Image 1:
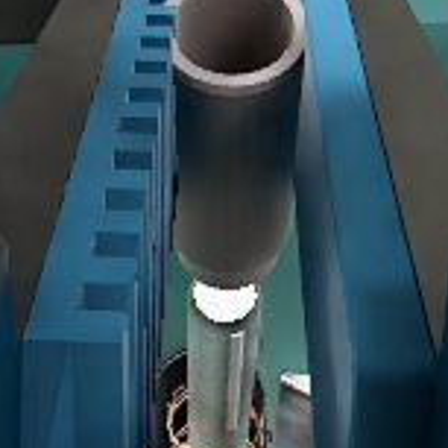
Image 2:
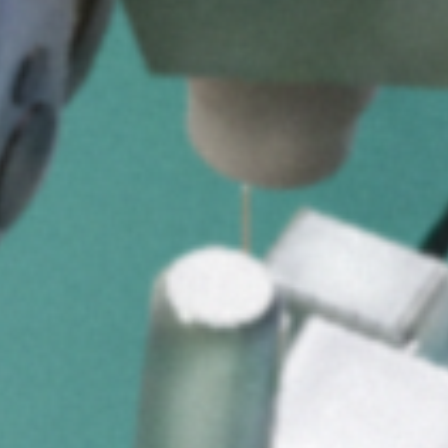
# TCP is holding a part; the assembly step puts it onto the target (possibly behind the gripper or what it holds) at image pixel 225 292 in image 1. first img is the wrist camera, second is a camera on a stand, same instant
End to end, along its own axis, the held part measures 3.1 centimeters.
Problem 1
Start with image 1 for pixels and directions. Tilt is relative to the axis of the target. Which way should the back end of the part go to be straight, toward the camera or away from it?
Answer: Away from the camera, by 2°.
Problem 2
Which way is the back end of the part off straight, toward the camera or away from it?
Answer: Toward the camera, by 2°.
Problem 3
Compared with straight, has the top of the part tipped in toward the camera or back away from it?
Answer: It has tipped 2 degrees in toward the camera.
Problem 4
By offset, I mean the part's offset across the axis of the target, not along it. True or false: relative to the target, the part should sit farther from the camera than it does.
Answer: True
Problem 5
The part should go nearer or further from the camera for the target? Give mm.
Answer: Further, 1.8 mm.
